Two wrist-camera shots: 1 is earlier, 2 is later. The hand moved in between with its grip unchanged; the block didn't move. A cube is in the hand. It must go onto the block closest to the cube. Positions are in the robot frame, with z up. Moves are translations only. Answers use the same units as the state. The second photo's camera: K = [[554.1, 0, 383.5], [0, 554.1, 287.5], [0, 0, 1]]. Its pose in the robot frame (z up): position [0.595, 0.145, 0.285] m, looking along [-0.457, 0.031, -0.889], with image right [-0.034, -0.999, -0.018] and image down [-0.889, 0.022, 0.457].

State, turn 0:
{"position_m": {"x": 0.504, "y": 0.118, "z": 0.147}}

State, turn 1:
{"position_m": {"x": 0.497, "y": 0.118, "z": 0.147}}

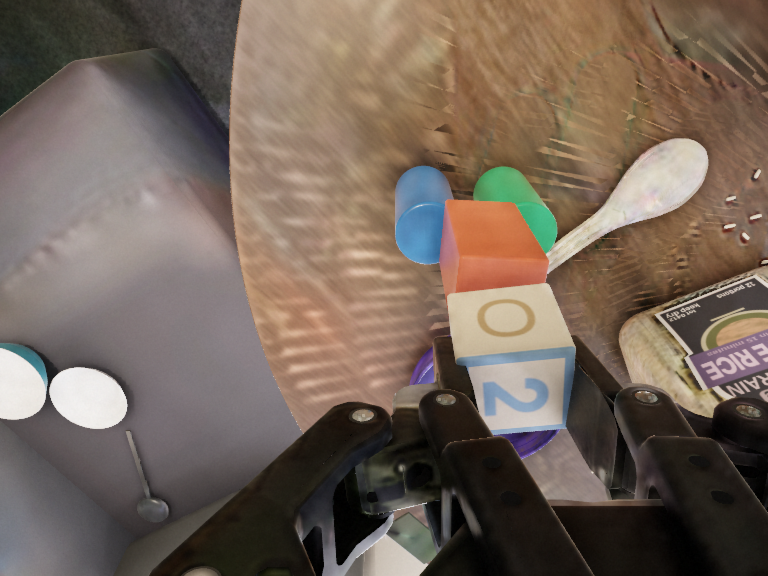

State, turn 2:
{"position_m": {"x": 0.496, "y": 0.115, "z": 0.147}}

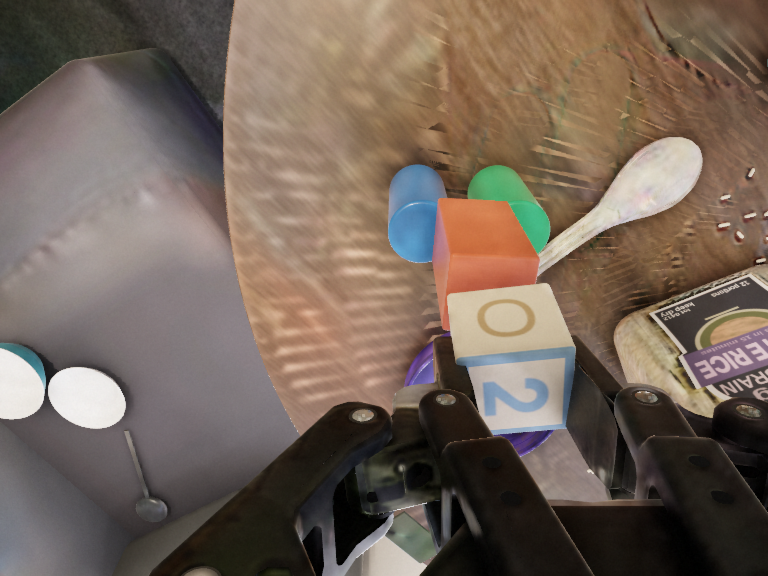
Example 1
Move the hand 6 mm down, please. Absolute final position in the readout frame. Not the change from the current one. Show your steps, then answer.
Now at {"x": 0.496, "y": 0.115, "z": 0.147}
Move by {"x": 0.000, "y": 0.000, "z": -0.006}
x: 0.496 + 0.000 = 0.496
y: 0.115 + 0.000 = 0.115
z: 0.147 - 0.006 = 0.141
Final answer: {"x": 0.496, "y": 0.115, "z": 0.141}
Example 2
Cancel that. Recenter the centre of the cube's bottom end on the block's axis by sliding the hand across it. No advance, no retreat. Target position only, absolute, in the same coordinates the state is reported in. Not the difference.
{"x": 0.499, "y": 0.116, "z": 0.147}
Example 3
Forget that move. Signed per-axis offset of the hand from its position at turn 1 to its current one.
{"x": -0.001, "y": -0.003, "z": 0.000}
